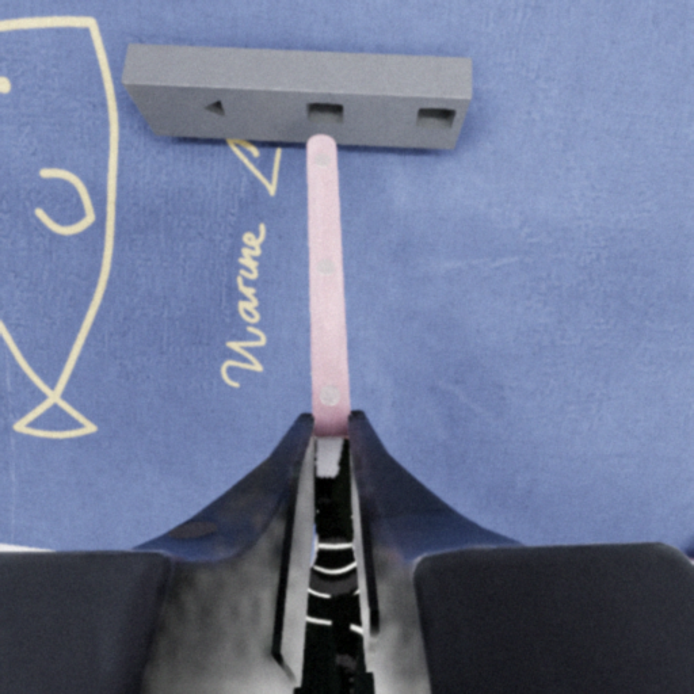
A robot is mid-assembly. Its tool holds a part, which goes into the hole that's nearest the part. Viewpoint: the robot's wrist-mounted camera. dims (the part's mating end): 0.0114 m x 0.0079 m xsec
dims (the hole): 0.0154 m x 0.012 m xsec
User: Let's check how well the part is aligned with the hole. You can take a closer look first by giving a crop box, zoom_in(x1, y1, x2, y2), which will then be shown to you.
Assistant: zoom_in(180, 40, 420, 280)
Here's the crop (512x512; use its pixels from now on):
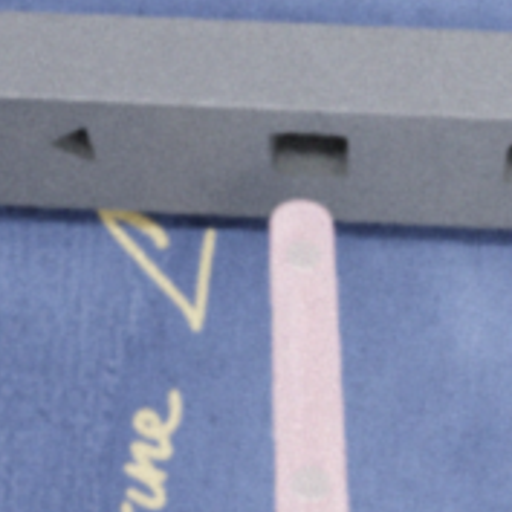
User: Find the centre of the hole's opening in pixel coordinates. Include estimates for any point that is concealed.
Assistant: [309, 156]
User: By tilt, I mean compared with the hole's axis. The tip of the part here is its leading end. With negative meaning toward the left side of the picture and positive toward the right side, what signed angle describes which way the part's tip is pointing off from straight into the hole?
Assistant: -5°
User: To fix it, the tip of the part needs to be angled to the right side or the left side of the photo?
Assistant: It needs to be angled to the right side.
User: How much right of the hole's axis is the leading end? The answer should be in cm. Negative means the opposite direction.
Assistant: -0.1
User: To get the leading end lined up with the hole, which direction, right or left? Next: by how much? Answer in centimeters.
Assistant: Right, 0.1 cm
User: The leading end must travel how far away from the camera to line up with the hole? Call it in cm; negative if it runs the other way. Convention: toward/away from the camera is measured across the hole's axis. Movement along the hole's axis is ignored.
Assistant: 0.8
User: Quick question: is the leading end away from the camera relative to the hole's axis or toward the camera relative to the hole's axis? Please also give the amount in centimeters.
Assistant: Toward, 0.8 cm
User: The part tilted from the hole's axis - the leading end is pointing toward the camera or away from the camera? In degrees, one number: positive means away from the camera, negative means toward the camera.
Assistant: 8
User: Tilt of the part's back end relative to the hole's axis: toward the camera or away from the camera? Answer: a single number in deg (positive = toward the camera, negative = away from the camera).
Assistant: 8
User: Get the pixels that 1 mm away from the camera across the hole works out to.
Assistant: 3.6
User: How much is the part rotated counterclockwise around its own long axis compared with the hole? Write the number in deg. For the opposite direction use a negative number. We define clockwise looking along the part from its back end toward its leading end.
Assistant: -6
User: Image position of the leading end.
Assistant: [300, 214]
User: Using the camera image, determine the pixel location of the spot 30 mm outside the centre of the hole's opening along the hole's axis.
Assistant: [297, 291]
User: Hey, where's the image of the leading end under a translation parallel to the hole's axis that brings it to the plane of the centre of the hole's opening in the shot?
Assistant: [308, 124]
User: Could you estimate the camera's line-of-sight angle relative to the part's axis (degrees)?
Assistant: 45°
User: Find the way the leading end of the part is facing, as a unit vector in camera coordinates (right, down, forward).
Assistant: [-0.05, -0.94, 0.34]
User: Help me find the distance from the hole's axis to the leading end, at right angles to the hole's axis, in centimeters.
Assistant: 0.8 cm
